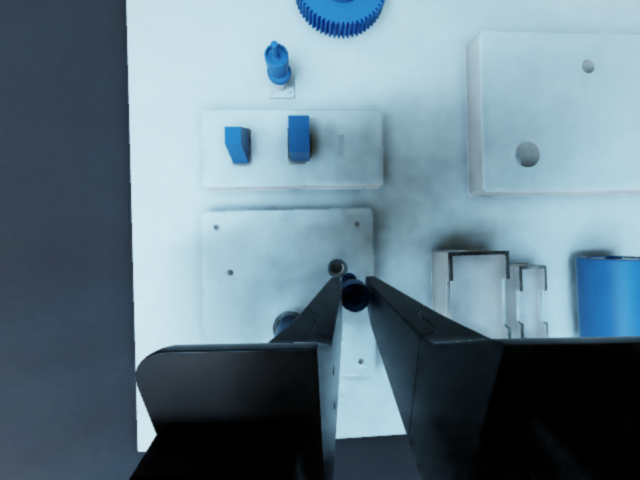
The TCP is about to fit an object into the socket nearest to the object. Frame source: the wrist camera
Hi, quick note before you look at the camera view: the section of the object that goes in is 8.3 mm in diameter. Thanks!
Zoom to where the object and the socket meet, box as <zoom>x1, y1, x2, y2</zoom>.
<zoom>290, 230, 390, 330</zoom>
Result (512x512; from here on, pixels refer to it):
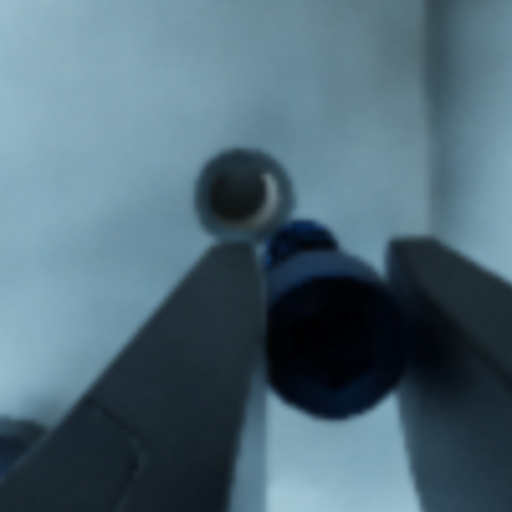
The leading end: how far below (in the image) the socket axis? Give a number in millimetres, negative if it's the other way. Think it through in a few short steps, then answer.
Leading end at (301, 255), socket at (244, 198)
Gap along the axis ≈ 22.6 mm
Pushed straight in, it lands at (270, 225)
Its miss has a component of 26.8 px toward the bottom of the picture
Scale that way ≈ 7.85 px/mm
Offset = 26.8 / 7.85 = 3.4 mm
Answer: 3.4
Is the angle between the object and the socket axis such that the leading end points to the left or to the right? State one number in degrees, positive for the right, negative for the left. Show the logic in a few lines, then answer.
Leading end at (301, 255)
20 mm back along its center line: (322, 316)
If it were straight, that would be at (339, 293)
The difference has a component of 16.5 px to the left
At about 10.89 px/mm, that's 16.5 / 10.89 = 1.5 mm
Its tail end leans asin(1.5 / 20) = 4° that way, so its leading end points to the right
Answer: 4
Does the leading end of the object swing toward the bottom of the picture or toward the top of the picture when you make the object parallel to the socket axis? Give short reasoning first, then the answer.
Leading end at (301, 255)
20 mm back along its center line: (322, 316)
If it were straight, that would be at (339, 293)
The difference has a component of 22.8 px toward the bottom of the picture
At about 10.98 px/mm, that's 22.8 / 10.98 = 2.1 mm
Its tail end leans asin(2.1 / 20) = 6° that way, so its leading end points toward the top of the picture
Answer: down
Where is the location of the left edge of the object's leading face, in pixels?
(262, 255)
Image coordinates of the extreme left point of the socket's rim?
(209, 198)
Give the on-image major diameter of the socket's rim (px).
70 px
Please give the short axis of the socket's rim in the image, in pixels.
68 px
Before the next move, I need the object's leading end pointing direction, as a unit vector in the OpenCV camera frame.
[0.03, -0.10, 0.99]
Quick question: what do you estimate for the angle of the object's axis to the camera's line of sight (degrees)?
17°
